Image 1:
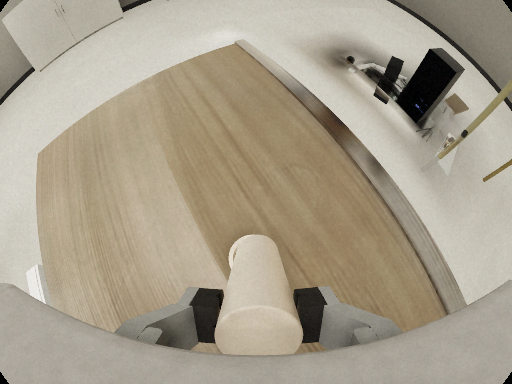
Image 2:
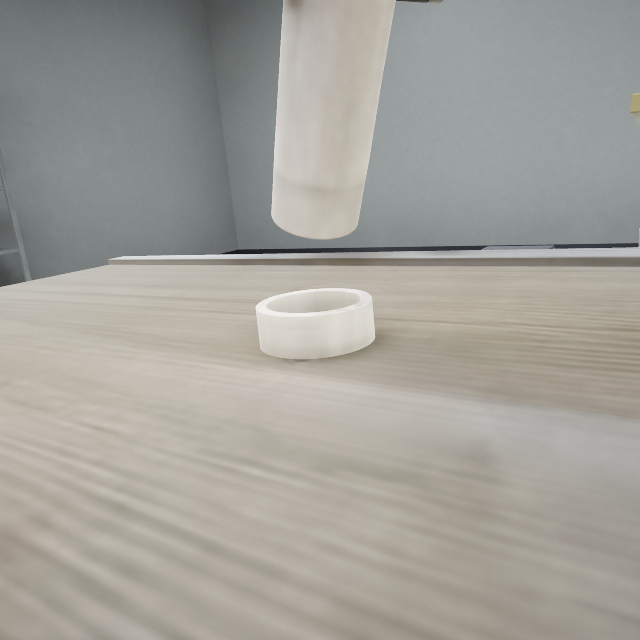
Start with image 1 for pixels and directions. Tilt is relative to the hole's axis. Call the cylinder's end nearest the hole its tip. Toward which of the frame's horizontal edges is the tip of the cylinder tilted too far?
Toward the top edge
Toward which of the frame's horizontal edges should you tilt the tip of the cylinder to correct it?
Toward the bottom edge
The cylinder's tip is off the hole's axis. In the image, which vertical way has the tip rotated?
Up
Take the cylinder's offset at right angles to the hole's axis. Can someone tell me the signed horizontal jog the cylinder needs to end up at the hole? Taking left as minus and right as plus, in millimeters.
-4 mm
